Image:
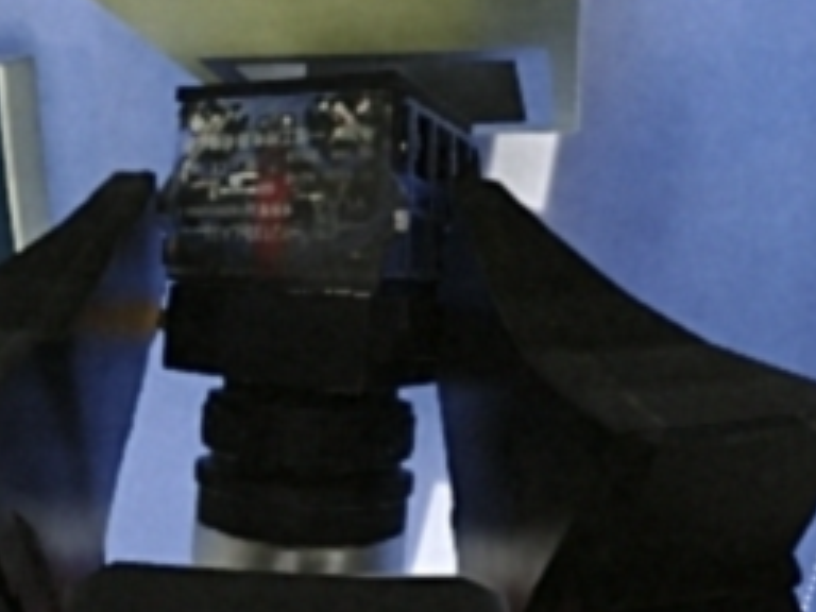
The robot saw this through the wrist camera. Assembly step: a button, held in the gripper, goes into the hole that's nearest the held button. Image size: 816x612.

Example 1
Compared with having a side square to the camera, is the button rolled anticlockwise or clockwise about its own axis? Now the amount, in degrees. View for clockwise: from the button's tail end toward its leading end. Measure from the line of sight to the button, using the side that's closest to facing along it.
28° anticlockwise

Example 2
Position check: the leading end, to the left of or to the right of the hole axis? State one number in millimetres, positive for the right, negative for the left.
-9.0

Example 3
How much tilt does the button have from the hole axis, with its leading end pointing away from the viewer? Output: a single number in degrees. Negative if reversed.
-1

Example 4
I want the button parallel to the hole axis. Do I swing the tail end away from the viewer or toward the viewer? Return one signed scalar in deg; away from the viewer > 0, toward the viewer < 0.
-1

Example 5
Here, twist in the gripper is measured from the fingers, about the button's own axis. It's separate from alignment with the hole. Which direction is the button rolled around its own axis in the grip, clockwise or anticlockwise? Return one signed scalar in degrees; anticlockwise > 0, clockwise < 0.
28

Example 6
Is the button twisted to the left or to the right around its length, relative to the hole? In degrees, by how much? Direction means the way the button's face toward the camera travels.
12° left

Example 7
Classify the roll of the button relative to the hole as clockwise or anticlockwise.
Anticlockwise
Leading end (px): [330, 105]
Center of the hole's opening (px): [393, 97]
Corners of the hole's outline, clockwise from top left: [232, 65], [514, 59], [527, 123], [301, 125]
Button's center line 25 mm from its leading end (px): [318, 279]
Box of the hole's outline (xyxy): [232, 59, 527, 125]
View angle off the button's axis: 76°
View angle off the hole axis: 74°
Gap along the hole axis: 1.7 mm
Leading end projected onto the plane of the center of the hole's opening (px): [331, 93]
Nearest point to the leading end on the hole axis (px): [392, 109]
